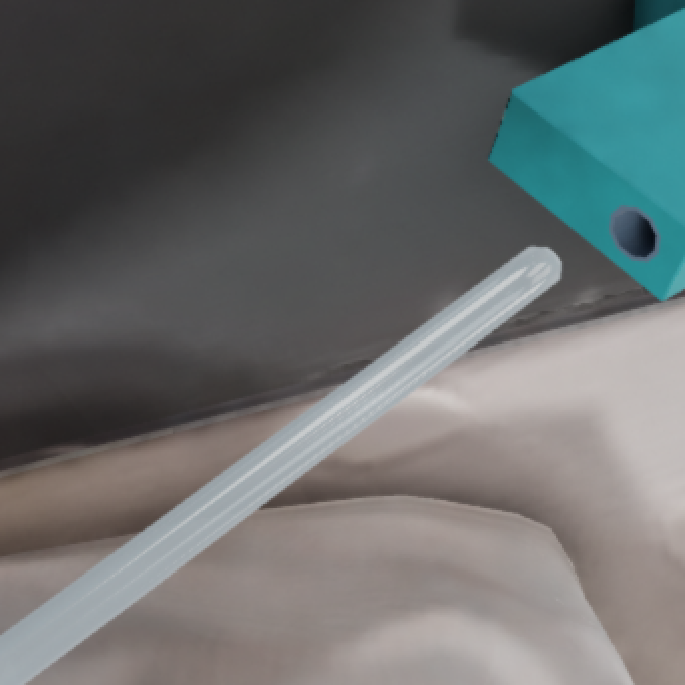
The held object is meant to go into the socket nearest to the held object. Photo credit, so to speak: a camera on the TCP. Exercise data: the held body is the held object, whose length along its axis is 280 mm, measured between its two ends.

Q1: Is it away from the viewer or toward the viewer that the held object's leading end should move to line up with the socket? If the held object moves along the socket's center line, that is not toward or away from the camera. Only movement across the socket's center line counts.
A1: away

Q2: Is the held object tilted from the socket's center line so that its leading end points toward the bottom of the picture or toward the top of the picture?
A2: up

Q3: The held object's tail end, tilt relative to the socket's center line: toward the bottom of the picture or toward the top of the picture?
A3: down

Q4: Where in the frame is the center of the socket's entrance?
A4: [634, 233]

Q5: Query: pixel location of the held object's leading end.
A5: [551, 258]

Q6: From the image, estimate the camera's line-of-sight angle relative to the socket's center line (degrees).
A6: 48

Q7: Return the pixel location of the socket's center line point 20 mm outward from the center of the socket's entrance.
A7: [540, 283]

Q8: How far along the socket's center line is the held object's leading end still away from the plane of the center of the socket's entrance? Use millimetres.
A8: 16.9 mm

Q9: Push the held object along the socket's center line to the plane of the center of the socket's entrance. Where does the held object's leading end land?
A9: [630, 216]
